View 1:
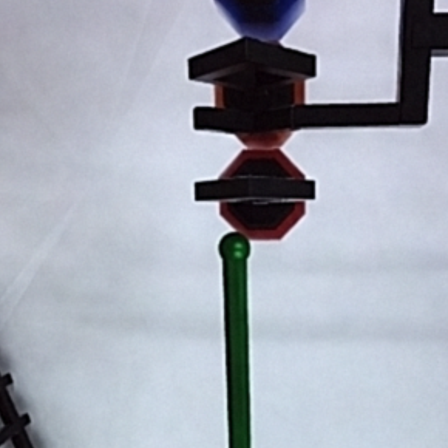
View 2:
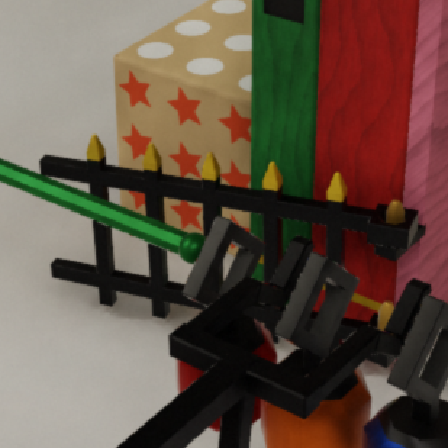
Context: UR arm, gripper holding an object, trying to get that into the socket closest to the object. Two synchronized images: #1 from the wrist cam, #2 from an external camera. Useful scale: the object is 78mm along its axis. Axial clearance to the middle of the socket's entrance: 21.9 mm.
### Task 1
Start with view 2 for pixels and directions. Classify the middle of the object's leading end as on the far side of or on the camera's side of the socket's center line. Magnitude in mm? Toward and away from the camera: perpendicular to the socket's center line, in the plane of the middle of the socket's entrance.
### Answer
Far side, 4 mm

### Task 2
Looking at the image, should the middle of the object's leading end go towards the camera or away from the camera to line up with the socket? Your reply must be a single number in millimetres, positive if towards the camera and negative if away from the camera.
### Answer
4

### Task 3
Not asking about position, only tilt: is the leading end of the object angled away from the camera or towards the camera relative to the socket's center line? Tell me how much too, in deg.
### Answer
0°

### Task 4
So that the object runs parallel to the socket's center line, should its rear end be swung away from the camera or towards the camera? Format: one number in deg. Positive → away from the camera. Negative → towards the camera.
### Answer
0
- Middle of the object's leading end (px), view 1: (234, 231)
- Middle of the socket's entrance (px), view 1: (252, 78)
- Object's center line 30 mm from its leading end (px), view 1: (238, 406)
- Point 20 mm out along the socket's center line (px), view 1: (255, 218)
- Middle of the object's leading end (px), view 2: (207, 253)
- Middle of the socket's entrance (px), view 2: (309, 302)
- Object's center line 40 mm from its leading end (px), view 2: (32, 183)
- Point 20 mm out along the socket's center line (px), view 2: (203, 259)
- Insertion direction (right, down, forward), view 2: [0.71, 0.30, -0.64]
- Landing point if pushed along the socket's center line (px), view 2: (322, 300)
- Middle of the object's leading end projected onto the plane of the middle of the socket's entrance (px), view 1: (229, 81)

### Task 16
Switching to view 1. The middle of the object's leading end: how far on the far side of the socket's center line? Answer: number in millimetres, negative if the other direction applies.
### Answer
2

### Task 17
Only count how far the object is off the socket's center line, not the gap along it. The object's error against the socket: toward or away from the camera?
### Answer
Away

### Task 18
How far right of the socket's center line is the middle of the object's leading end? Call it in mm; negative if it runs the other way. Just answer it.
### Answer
-3

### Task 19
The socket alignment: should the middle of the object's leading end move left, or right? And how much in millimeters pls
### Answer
Right, 3 mm
